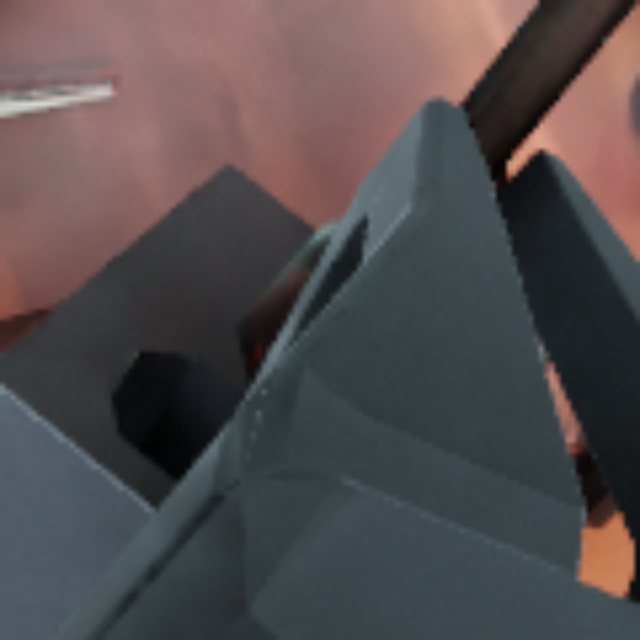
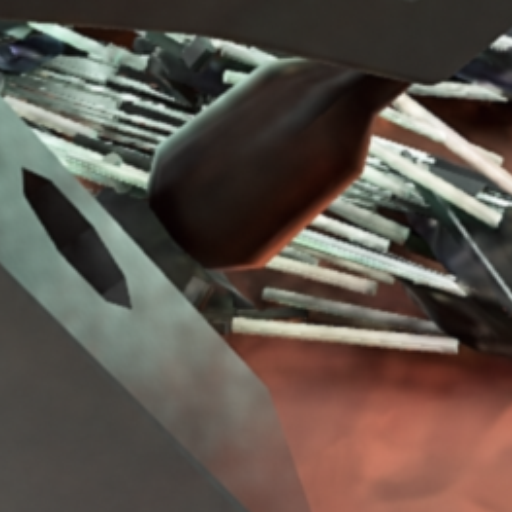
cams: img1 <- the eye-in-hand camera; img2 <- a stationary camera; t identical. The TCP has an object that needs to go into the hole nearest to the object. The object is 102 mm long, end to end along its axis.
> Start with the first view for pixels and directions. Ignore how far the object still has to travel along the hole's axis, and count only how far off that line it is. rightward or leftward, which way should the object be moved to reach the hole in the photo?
leftward
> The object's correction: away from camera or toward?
Toward the camera.
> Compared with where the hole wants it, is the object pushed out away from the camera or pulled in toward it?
Pushed out
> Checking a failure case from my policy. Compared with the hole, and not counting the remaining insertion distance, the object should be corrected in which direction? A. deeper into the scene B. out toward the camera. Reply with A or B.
B
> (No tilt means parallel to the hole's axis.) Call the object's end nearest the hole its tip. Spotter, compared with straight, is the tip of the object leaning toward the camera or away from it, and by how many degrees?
Away from the camera, 6°
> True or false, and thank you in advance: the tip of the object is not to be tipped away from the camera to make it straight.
True
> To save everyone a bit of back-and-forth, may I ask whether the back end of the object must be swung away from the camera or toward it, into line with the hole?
Away
